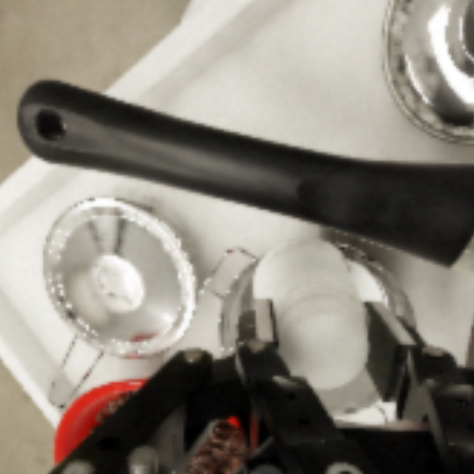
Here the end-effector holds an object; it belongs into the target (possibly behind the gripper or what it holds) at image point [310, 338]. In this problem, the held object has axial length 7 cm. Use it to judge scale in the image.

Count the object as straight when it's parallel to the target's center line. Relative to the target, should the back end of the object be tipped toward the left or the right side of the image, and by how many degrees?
Toward the left side, 13 degrees
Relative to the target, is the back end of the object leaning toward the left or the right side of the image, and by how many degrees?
Toward the right side, 13 degrees
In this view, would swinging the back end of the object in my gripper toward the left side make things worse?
No
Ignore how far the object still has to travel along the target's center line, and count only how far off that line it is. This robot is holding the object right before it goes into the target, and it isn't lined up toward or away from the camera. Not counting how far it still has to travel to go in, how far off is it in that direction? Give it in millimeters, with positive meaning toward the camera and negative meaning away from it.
+30.1 mm
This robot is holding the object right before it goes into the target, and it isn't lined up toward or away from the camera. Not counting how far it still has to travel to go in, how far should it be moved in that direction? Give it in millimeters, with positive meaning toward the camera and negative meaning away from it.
-30.1 mm
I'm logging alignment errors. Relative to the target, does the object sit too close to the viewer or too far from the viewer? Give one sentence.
It sits too close to the viewer.
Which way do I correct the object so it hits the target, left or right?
right
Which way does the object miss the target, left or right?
left
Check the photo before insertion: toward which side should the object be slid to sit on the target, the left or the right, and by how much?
The right, 10.5 mm
